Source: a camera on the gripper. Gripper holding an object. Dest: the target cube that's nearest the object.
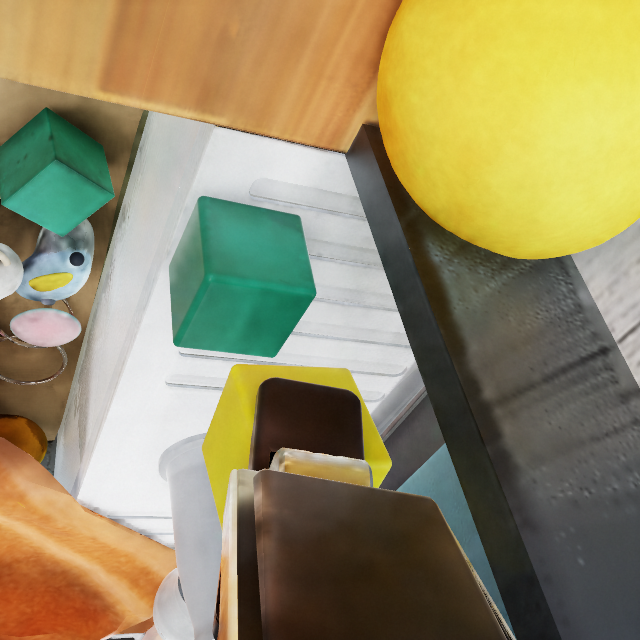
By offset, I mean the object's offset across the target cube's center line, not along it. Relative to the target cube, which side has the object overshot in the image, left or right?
Right

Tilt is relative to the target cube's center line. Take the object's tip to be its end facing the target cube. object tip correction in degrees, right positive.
7

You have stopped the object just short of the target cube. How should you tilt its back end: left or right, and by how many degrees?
Left, 7°

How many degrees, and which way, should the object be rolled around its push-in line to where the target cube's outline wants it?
2° clockwise.

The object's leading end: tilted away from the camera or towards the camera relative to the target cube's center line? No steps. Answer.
away

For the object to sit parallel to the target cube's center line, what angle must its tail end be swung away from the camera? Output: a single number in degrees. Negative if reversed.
9

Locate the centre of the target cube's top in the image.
[245, 322]

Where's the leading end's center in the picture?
[274, 406]

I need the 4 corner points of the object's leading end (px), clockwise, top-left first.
[231, 360], [351, 365], [310, 445], [198, 446]

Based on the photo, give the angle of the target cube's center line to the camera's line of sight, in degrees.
53°

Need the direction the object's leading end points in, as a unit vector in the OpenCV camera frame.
[-0.30, -0.67, 0.68]

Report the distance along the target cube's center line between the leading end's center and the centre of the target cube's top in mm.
26 mm

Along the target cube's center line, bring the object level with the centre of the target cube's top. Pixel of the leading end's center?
[259, 321]
